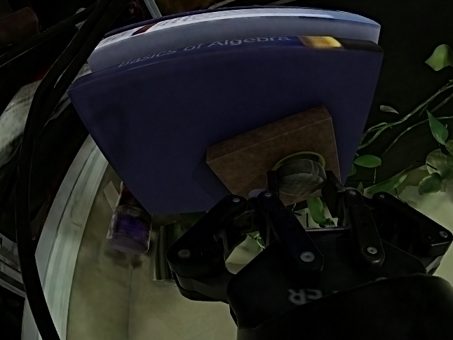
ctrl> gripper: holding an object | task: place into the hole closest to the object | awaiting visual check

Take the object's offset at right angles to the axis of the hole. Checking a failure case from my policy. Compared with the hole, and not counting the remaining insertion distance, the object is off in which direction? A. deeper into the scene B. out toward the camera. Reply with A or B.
B

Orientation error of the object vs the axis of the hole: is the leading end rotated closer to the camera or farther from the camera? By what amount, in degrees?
closer, 4.1 degrees

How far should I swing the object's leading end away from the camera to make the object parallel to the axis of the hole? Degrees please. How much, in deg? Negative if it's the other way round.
+4.1

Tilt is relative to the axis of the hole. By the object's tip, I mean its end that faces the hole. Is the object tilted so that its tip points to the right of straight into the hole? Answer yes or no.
yes

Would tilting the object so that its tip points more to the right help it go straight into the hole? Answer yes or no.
no
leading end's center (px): (298, 170)
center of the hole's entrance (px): (298, 170)
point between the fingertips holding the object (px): (298, 180)
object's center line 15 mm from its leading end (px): (300, 186)
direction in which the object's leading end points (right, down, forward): [0.00, -0.79, 0.62]
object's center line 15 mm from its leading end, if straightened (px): (303, 185)
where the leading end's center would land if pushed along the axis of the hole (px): (297, 166)
